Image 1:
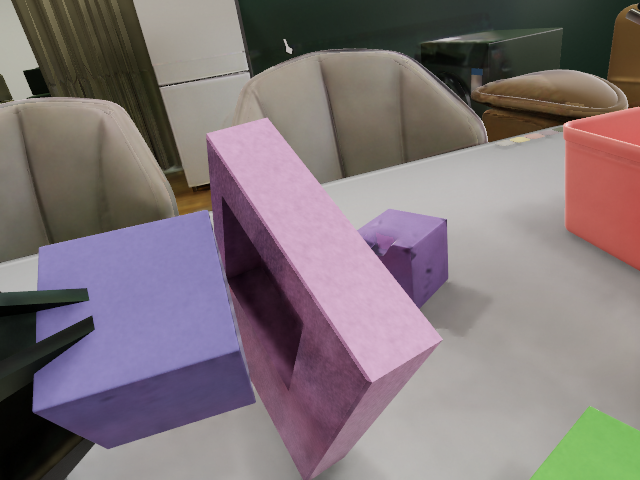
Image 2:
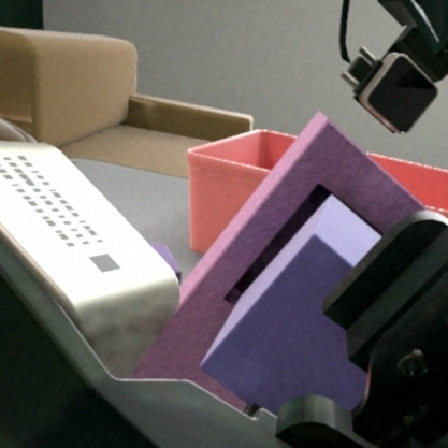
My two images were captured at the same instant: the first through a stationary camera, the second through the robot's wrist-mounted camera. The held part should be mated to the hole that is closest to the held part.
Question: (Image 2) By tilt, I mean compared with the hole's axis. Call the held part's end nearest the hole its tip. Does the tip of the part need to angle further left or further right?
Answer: Further left

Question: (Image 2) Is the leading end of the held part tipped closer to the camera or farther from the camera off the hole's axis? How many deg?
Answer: farther, 9 deg

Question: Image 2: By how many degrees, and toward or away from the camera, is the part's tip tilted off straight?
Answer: 9 degrees, away from the camera.

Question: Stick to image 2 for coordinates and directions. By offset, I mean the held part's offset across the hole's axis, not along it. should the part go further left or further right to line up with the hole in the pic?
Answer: further left

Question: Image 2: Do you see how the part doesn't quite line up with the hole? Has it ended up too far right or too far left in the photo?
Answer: It's ended up too far right.

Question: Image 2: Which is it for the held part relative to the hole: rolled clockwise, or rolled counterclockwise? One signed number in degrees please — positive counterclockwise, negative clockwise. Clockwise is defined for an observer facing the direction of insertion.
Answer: 0
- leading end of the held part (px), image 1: (233, 309)
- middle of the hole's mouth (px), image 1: (256, 297)
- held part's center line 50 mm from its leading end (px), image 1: (101, 344)
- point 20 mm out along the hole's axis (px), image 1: (211, 317)
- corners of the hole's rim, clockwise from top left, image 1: (221, 192), (304, 324), (288, 391), (226, 279)
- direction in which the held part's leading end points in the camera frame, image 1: [0.95, -0.23, 0.20]
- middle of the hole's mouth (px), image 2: (329, 284)
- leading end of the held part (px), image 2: (340, 293)
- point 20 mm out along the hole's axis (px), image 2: (337, 304)
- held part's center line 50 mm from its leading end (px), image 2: (328, 347)
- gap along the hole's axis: 11.5 mm
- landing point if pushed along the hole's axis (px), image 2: (336, 282)
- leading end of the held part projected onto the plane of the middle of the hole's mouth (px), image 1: (258, 297)
